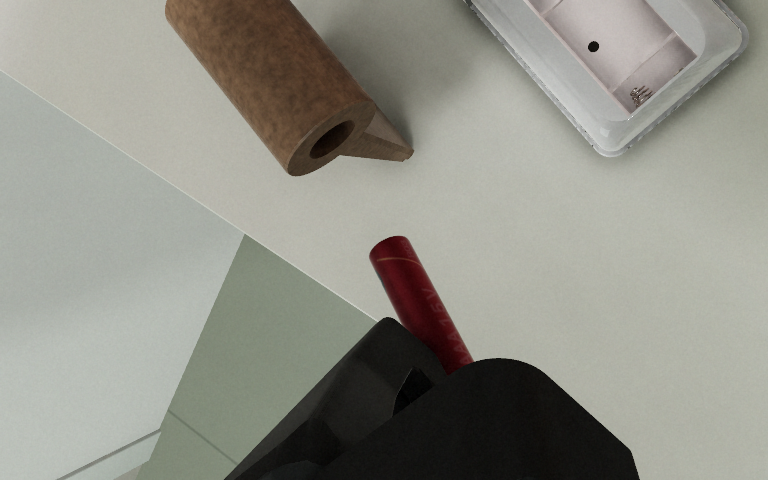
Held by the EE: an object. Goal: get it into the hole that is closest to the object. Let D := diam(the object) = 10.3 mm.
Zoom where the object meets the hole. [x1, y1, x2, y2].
[230, 110, 580, 460]
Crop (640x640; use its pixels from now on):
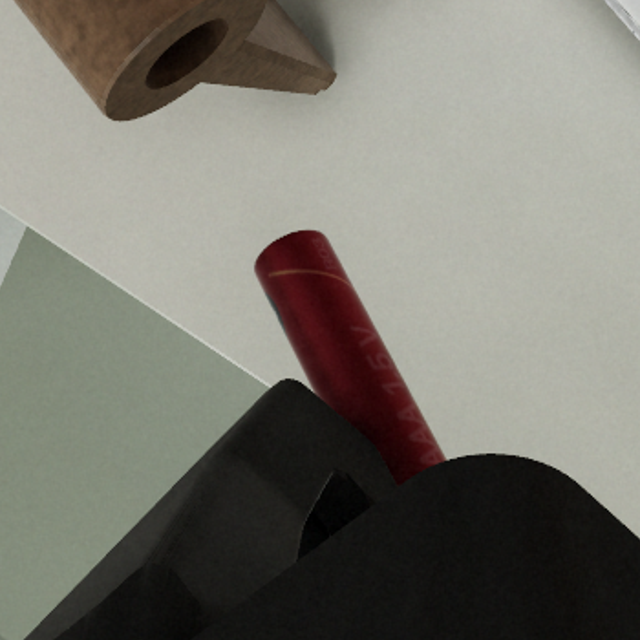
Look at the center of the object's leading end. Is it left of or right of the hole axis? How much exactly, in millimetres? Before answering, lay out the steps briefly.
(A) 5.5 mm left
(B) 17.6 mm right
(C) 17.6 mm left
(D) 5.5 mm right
Leading end at [285, 245], hole at [187, 54]
Gap along the axis ≈ 29.4 mm
Pushed straight in, it lands at [144, 68]
Its miss has a component of 42.7 px left
Scale that way ≈ 7.7 px/mm
Offset = 42.7 / 7.7 = 5.5 mm
Final answer: A
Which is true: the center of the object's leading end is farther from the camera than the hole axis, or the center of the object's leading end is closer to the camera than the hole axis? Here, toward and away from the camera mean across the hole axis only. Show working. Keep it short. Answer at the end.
Leading end at [285, 245], hole at [187, 54]
Gap along the axis ≈ 29.4 mm
Pushed straight in, it lands at [144, 68]
Its miss has a component of 16.0 px closer to the camera
Scale that way ≈ 2.49 px/mm
Offset = 16.0 / 2.49 = 6.4 mm
Final answer: Closer
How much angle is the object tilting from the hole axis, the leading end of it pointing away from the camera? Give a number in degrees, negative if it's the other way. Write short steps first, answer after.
If it were straight, the object would be seen about 80° from end-on
It's seen about 62° from end-on
Its tail end leans 80 - 62 = 18° closer to the camera, so its leading end points farther from the camera
Final answer: +18
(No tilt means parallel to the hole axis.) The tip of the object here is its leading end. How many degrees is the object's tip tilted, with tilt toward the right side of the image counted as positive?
10°
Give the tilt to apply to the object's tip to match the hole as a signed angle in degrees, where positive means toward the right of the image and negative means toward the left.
-10°
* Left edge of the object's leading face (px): [250, 265]
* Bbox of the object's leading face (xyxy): [249, 220, 321, 269]
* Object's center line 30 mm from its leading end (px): [392, 451]
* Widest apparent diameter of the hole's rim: 104 px
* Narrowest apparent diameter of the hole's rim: 33 px
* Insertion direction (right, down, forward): [-0.62, -0.77, 0.18]
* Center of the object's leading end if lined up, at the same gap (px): [325, 224]
